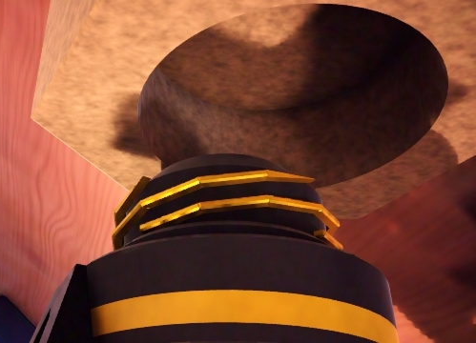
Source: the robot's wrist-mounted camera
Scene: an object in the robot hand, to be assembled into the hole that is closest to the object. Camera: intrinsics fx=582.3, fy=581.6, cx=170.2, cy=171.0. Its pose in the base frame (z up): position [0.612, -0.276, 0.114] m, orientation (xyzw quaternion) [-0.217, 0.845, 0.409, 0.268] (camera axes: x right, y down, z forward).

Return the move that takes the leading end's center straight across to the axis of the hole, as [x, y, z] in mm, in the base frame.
[-7.4, -12.9, -5.0]
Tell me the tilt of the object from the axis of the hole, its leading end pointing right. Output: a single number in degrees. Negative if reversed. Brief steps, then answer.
Leading end at [222, 192]
20 mm back along its center line: [225, 296]
If it were straight, that would be at [227, 296]
The difference has a component of 2.2 px left
At about 5.98 px/mm, that's 2.2 / 5.98 = 0.4 mm
Its tail end leans asin(0.4 / 20) = 1° that way, so its leading end points right
Answer: 1
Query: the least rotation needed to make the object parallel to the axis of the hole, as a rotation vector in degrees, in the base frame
[1, -1, 1]
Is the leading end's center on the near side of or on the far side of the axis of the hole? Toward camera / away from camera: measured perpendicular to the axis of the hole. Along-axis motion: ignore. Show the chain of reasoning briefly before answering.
Leading end at [222, 192], hole at [286, 118]
Gap along the axis ≈ 8.5 mm
Pushed straight in, it lands at [221, 154]
Its miss has a component of 29.8 px to the far side
Scale that way ≈ 3.1 px/mm
Offset = 29.8 / 3.1 = 9.6 mm
Answer: far side
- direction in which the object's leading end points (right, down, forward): [0.03, -0.86, 0.51]
